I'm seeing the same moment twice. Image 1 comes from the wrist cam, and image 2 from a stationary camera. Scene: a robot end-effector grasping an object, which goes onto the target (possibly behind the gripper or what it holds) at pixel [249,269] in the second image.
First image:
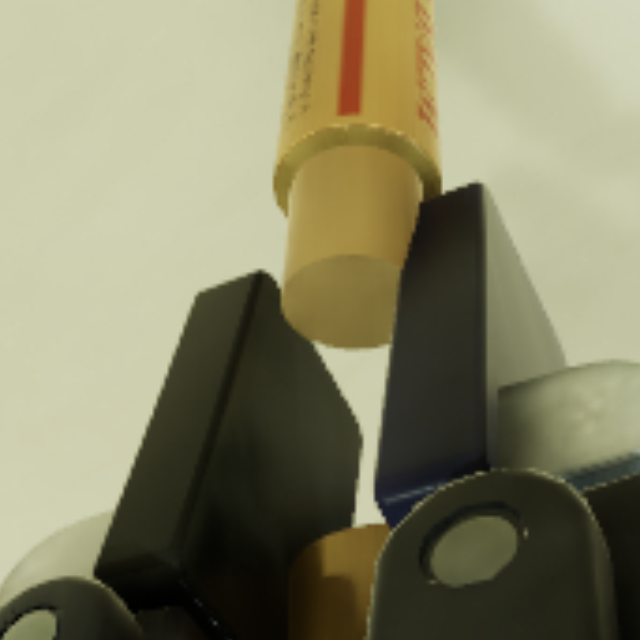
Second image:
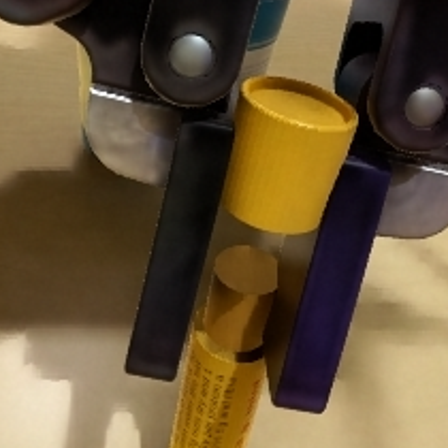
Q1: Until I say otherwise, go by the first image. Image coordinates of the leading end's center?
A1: (391, 574)

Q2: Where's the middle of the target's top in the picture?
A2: (353, 304)

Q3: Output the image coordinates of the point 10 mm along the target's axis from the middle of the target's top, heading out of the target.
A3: (350, 407)

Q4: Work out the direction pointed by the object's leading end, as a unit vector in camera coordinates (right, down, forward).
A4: [-0.07, -0.68, 0.73]

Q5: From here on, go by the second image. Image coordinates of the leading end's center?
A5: (269, 200)

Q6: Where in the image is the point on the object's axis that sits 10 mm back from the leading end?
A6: (289, 136)

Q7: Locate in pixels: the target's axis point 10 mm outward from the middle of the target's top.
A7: (260, 220)

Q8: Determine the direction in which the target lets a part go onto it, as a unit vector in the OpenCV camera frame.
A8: [-0.18, 0.88, 0.44]

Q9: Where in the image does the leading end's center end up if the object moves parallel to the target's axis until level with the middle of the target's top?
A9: (243, 306)

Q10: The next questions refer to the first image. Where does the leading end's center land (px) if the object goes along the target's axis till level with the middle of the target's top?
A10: (390, 366)

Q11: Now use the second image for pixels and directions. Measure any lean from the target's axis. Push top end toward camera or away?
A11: toward

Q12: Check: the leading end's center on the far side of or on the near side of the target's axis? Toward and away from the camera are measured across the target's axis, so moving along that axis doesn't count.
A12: near side

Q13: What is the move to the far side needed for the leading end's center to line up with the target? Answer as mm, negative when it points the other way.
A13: 8.5

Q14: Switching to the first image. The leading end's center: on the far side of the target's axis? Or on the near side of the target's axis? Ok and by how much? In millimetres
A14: 7.9 mm to the far side

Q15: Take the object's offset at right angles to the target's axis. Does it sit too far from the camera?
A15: Yes.
